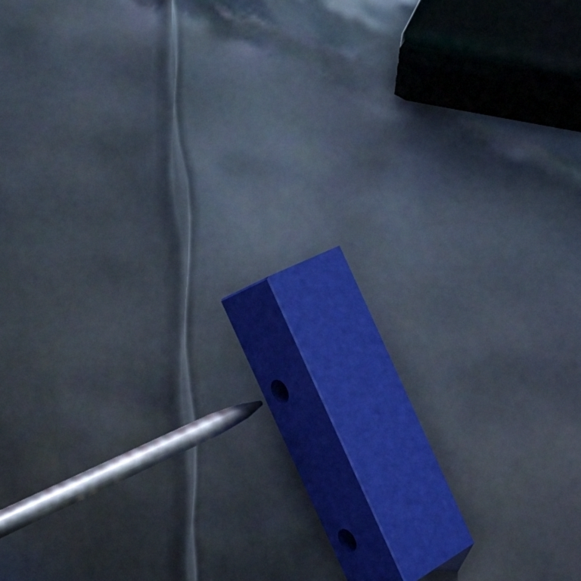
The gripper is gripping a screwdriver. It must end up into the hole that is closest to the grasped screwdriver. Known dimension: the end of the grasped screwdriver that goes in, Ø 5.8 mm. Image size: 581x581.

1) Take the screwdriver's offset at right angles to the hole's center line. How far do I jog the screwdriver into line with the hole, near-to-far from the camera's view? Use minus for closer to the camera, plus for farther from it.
-1.6 mm

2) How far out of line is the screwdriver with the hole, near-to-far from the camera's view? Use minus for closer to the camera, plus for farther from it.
+1.6 mm

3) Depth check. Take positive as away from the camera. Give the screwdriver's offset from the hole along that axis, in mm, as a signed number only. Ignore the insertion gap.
+1.6
